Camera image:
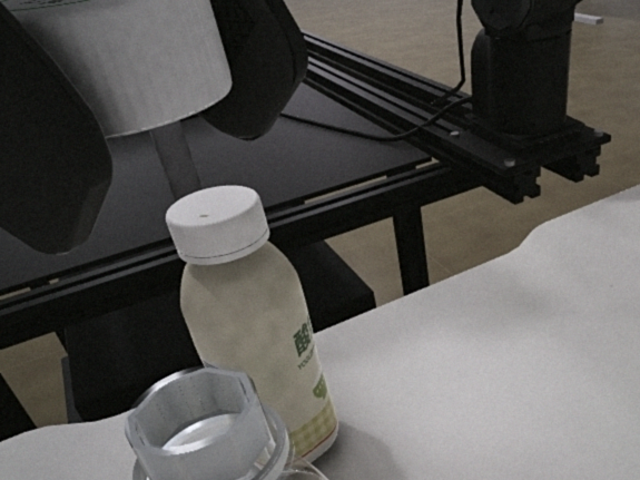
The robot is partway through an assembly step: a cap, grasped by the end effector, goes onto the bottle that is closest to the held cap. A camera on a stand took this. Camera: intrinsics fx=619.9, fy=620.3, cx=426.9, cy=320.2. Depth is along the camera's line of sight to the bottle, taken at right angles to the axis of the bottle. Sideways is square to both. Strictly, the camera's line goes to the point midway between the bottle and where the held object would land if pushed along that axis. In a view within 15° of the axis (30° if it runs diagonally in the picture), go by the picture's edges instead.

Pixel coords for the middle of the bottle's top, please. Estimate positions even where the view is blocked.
x=190, y=406
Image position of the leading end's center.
x=122, y=105
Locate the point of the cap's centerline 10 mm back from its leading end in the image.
x=92, y=28
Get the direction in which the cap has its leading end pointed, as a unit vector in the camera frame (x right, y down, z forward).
[0.10, 0.80, 0.59]
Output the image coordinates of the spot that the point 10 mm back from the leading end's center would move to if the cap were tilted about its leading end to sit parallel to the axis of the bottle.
x=92, y=28
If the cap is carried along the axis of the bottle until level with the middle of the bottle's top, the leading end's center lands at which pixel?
x=236, y=402
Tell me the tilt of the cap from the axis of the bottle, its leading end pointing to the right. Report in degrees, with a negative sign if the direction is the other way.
0
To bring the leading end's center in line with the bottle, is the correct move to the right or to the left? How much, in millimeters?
8 mm left
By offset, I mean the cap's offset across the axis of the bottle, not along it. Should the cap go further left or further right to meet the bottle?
left
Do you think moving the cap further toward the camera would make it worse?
Yes
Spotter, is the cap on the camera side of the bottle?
Yes
